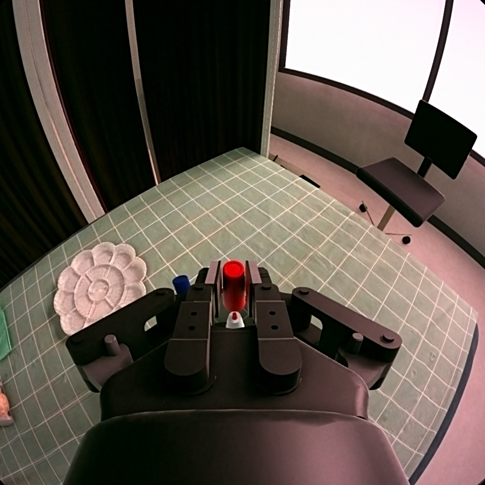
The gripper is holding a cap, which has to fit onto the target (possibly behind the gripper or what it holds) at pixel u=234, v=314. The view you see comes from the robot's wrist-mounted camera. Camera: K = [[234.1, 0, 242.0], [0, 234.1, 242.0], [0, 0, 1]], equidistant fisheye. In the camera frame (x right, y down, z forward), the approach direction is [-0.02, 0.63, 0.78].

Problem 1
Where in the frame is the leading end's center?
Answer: (234, 301)

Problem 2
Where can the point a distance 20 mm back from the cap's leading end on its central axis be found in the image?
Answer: (233, 288)

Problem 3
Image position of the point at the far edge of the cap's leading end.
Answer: (233, 292)

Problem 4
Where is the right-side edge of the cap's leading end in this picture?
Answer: (245, 301)

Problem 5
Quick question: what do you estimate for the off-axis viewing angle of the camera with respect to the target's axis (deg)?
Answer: 21

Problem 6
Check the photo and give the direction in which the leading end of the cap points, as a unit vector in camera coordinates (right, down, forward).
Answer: [-0.02, 0.66, 0.75]

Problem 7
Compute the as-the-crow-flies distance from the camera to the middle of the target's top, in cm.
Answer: 18.2 cm

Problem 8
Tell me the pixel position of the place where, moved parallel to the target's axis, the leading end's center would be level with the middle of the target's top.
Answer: (234, 304)

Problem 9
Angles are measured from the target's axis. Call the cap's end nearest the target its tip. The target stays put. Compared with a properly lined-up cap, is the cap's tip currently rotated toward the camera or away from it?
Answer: The tip is rotated 3° toward the camera.

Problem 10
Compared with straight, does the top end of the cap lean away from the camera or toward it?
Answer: away

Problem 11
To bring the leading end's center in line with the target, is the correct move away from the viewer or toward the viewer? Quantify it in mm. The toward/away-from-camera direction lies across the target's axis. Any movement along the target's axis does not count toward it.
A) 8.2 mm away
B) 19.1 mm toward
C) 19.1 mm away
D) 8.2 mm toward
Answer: D
